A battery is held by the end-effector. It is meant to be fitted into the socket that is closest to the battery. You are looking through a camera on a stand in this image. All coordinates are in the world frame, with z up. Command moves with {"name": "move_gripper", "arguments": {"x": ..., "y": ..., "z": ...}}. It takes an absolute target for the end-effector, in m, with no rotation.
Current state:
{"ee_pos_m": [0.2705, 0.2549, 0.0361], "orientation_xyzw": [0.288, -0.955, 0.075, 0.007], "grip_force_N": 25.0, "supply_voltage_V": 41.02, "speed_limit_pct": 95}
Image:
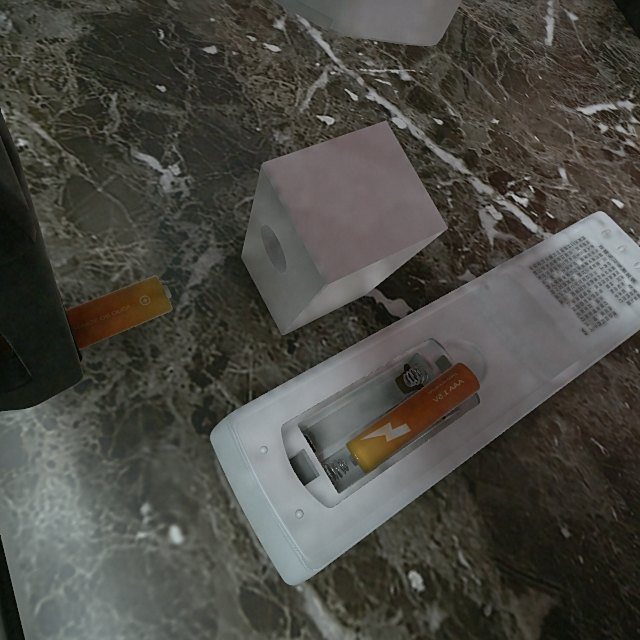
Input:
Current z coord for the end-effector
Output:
0.0361
